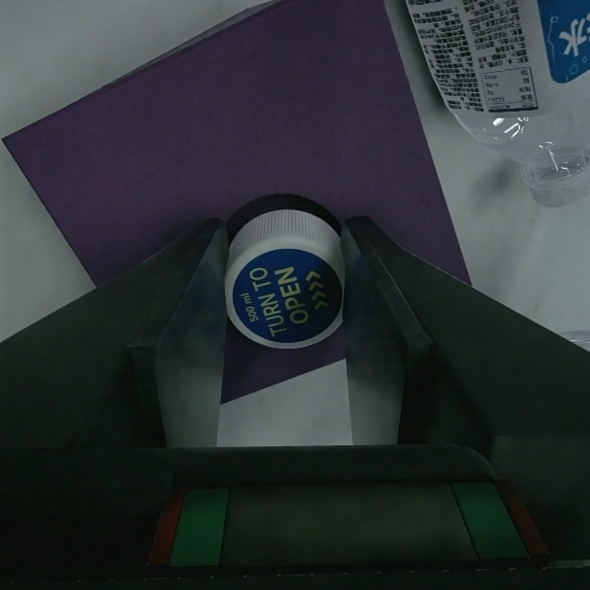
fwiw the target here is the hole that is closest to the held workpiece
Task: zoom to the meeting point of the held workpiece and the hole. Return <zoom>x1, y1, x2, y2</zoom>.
<zoom>180, 100, 450, 370</zoom>
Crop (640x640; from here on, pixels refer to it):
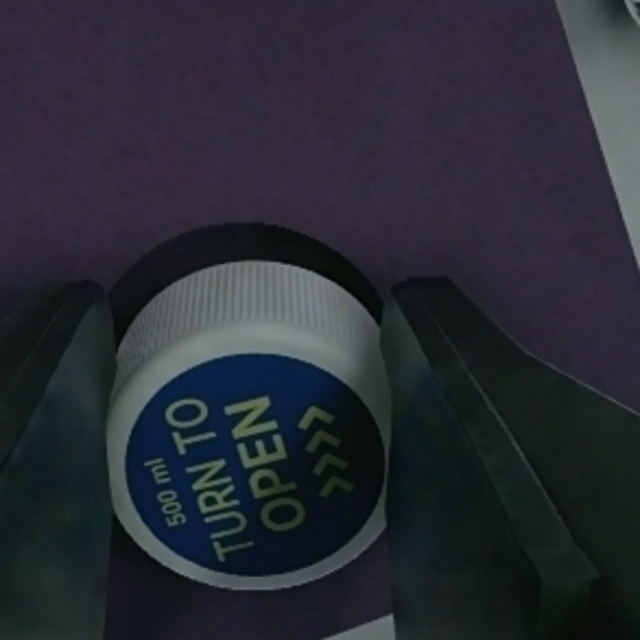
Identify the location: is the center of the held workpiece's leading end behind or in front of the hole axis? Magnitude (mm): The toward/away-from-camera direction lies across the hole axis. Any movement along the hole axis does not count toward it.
0.2 mm behind
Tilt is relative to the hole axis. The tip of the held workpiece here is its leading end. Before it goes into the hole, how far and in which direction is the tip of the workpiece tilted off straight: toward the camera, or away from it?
6° toward the camera
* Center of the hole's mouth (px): [243, 378]
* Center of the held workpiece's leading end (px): [254, 394]
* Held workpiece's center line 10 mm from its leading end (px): [254, 440]
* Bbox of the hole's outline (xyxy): [86, 223, 400, 518]
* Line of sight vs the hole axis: 20°
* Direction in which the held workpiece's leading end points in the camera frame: [-0.02, -0.51, 0.86]
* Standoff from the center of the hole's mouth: 4.1 mm
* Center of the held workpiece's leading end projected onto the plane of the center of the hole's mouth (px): [254, 380]
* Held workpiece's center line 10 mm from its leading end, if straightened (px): [254, 430]
